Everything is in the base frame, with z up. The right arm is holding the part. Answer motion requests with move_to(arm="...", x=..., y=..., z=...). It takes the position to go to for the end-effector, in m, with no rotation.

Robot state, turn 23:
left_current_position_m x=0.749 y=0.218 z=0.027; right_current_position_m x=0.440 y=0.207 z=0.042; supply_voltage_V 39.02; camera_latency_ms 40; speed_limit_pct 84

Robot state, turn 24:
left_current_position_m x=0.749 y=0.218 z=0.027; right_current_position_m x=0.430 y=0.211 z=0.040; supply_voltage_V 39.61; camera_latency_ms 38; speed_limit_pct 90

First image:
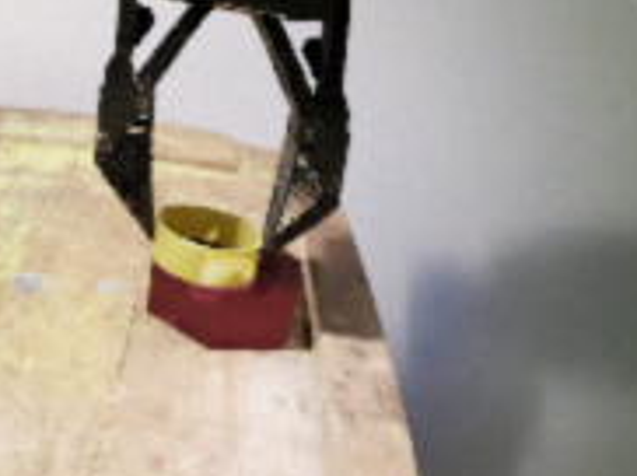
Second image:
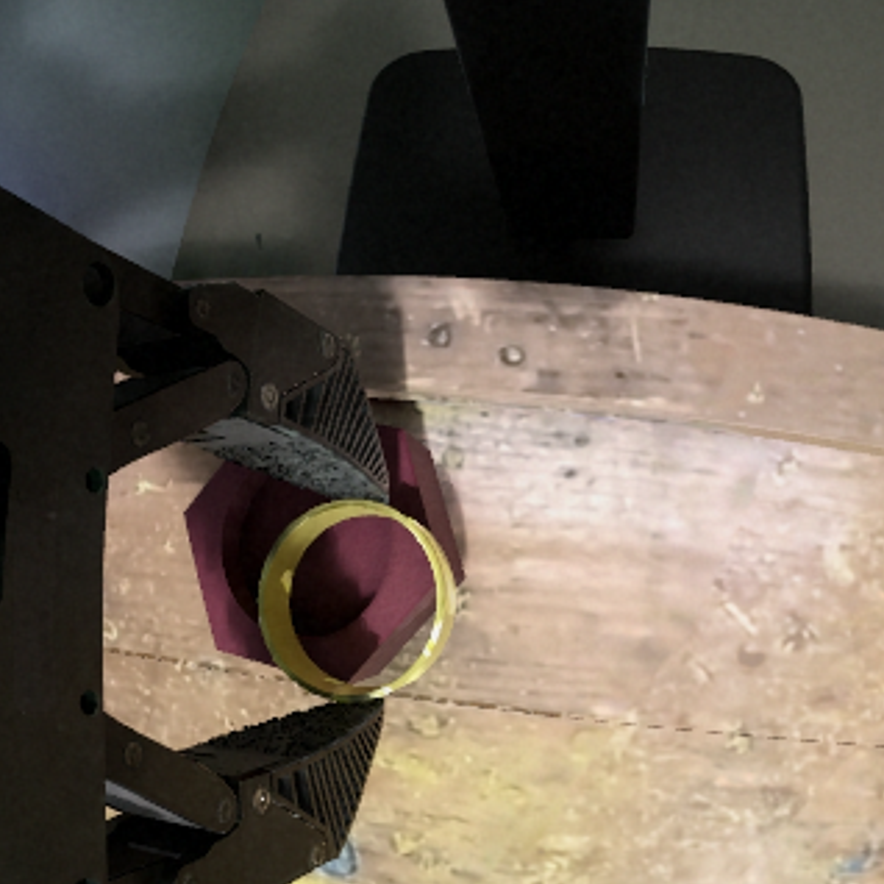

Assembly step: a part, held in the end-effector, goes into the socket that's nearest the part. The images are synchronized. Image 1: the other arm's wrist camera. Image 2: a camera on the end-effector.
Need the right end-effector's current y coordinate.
0.211

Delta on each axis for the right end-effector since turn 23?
x=-0.010 y=0.004 z=-0.002

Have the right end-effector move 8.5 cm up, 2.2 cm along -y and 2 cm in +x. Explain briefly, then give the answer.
Now at x=0.430 y=0.211 z=0.040
Move by x=0.020 y=-0.022 z=0.085
x: 0.430 + 0.020 = 0.450
y: 0.211 - 0.022 = 0.189
z: 0.040 + 0.085 = 0.125
Answer: move_to(arm="right", x=0.450, y=0.189, z=0.125)
